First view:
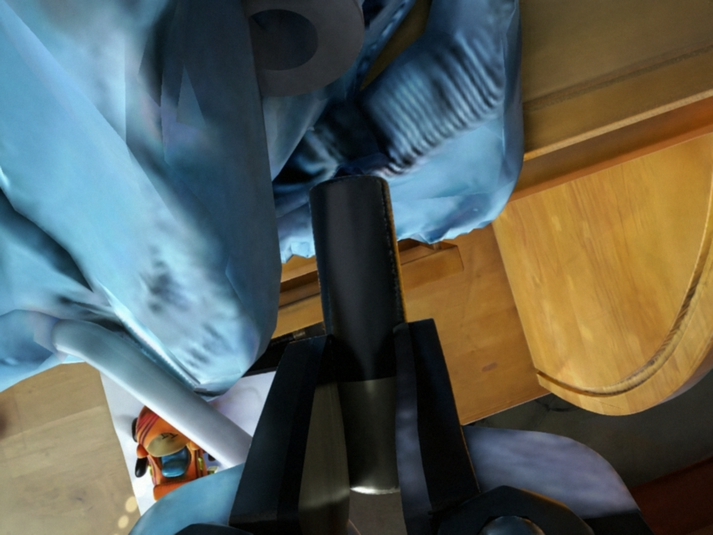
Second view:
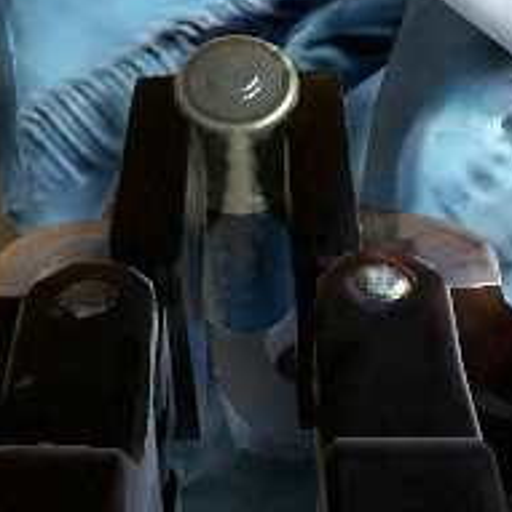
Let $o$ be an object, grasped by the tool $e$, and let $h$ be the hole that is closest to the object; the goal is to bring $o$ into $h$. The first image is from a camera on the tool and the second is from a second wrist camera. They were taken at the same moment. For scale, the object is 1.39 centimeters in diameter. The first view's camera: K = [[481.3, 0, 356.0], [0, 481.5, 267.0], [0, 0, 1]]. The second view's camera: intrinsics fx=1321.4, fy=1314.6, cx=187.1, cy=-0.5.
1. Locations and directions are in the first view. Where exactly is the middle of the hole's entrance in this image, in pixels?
(278, 42)
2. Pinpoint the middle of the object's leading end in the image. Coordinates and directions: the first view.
(347, 185)
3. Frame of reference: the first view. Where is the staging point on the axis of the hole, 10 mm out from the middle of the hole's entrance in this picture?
(282, 85)
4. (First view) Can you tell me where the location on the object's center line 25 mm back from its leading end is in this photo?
(367, 332)
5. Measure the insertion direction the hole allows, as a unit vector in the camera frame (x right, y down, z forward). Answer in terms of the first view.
[-0.12, -0.95, 0.28]
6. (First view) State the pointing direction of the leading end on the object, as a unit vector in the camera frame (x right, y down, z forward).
[-0.13, -0.99, 0.08]
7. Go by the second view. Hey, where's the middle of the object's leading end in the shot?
(246, 291)
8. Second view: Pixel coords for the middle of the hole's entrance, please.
(316, 341)
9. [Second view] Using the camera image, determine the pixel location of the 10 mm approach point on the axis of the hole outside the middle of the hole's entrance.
(317, 325)
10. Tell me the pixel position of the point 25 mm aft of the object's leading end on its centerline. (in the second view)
(241, 195)
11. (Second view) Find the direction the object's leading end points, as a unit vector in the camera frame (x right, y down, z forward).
[0.06, 0.65, 0.76]
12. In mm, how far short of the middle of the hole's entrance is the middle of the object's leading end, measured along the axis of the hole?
33.0 mm
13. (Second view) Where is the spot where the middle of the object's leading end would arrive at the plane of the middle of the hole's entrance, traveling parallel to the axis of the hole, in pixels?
(254, 349)
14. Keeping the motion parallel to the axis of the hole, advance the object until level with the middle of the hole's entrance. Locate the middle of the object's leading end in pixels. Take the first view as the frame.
(327, 28)
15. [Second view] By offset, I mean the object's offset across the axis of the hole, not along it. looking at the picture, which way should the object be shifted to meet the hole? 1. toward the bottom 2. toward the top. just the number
2
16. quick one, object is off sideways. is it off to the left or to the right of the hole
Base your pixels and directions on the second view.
to the left
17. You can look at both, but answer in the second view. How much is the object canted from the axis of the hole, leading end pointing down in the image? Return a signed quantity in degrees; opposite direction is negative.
12
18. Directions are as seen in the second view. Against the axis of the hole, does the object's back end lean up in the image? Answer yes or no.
yes
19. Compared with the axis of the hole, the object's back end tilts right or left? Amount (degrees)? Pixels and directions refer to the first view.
1 degree right
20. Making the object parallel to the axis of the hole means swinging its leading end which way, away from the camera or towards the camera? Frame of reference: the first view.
away
